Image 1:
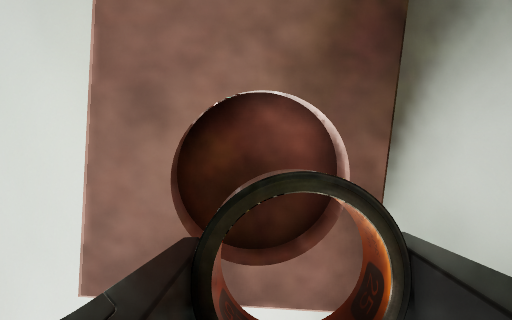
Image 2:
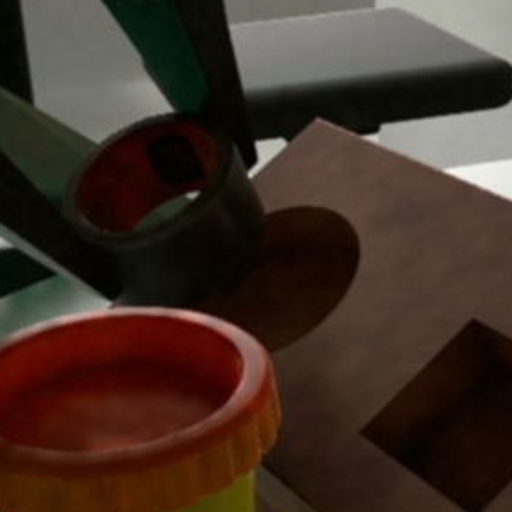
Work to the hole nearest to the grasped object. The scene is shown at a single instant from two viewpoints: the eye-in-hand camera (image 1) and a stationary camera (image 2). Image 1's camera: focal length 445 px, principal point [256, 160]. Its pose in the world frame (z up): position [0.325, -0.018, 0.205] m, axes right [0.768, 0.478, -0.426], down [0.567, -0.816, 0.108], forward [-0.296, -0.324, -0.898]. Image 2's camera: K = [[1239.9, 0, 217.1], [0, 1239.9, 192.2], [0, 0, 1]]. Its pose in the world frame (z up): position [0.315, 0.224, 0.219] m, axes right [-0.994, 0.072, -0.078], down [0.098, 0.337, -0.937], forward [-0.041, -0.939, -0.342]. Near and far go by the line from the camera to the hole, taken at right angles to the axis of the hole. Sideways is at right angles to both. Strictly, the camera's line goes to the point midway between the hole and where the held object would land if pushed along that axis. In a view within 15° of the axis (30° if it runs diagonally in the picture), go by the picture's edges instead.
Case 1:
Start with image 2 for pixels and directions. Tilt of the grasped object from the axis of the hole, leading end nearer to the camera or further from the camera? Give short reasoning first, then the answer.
If it were straight, the grasped object would be seen about 55° from end-on
It's seen about 50° from end-on
Its back end leans 55 - 50 = 5° nearer to the camera, so its leading end points further from the camera
So: Further
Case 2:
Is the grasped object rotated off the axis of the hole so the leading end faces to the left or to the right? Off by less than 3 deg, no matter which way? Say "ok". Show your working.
Leading end at [182, 244]
20 mm back along its center line: [153, 190]
If it were straight, that would be at [145, 190]
The difference has a component of 6.6 px to the right
At about 4.03 px/mm, that's 6.6 / 4.03 = 1.6 mm
Its back end leans asin(1.6 / 20) = 5° that way, so its leading end points to the left
So: Left
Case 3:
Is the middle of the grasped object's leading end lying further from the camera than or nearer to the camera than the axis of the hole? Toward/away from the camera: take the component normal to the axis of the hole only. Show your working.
Leading end at [182, 244], hole at [267, 279]
Gap along the axis ≈ 13.4 mm
Pushed straight in, it lands at [206, 279]
Its miss has a component of 34.5 px further from the camera
Scale that way ≈ 2.35 px/mm
Offset = 34.5 / 2.35 = 14.7 mm
So: Further
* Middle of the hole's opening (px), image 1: [261, 180]
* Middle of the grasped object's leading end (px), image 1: [291, 255]
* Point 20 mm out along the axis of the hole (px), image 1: [266, 193]
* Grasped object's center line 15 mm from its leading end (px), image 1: [298, 269]
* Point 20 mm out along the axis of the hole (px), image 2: [231, 226]
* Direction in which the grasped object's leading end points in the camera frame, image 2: [0.35, 0.69, 0.63]
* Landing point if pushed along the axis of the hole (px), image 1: [285, 240]
